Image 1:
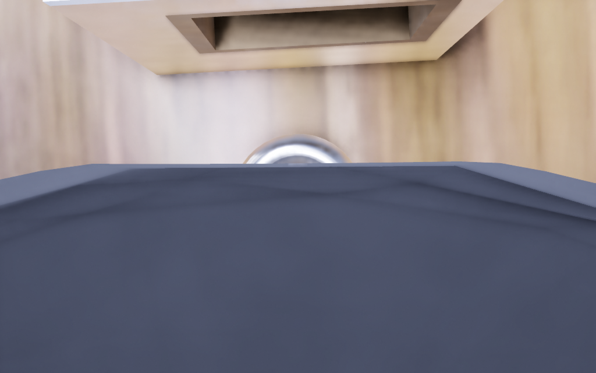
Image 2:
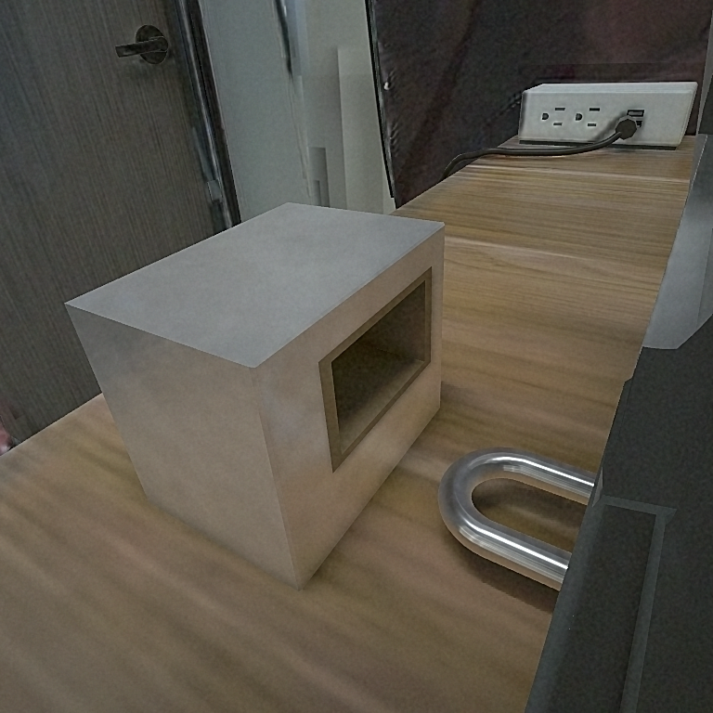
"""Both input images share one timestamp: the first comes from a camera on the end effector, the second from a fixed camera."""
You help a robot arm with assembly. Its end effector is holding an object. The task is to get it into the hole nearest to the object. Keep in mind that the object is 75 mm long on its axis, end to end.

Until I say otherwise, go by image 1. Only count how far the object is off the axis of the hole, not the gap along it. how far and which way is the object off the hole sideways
5.3 mm left

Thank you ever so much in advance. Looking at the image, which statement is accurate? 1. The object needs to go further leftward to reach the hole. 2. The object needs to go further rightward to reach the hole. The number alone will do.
2

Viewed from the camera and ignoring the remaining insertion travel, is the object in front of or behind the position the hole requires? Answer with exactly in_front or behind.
behind

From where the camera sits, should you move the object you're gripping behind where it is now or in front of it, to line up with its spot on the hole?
In front

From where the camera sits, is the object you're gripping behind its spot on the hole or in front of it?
Behind
